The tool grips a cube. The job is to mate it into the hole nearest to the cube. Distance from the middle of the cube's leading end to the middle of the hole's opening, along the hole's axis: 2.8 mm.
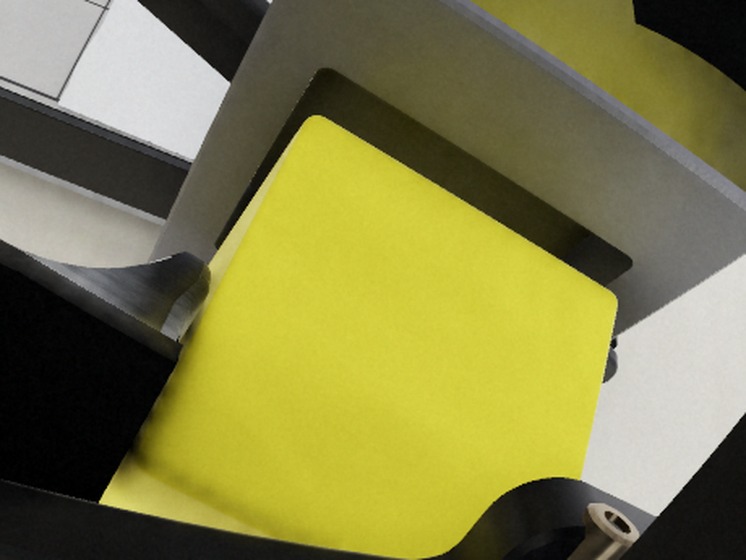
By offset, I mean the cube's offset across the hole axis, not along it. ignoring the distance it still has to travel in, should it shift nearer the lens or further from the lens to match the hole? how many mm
nearer the lens, 4 mm
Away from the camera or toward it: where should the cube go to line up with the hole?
Toward it
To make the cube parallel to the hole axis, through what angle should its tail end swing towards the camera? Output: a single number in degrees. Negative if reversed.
3.1
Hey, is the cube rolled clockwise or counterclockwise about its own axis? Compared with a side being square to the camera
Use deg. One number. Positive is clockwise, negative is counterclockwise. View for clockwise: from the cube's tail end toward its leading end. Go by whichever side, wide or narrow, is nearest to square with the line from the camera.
15.9
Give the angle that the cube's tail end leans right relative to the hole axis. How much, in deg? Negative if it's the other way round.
0.8
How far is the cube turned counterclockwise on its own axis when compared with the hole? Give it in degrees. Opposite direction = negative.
-1.2
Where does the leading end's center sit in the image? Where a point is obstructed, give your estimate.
(394, 277)
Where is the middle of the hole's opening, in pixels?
(401, 254)
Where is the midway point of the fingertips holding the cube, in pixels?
(346, 399)
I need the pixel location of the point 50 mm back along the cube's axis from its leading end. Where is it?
(299, 522)
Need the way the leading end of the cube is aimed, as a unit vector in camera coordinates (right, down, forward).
[0.31, -0.75, 0.58]
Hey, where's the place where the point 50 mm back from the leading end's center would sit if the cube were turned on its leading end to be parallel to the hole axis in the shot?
(297, 516)
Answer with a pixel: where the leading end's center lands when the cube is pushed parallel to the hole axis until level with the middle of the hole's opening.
(399, 266)
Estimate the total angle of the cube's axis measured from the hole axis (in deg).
3.2°
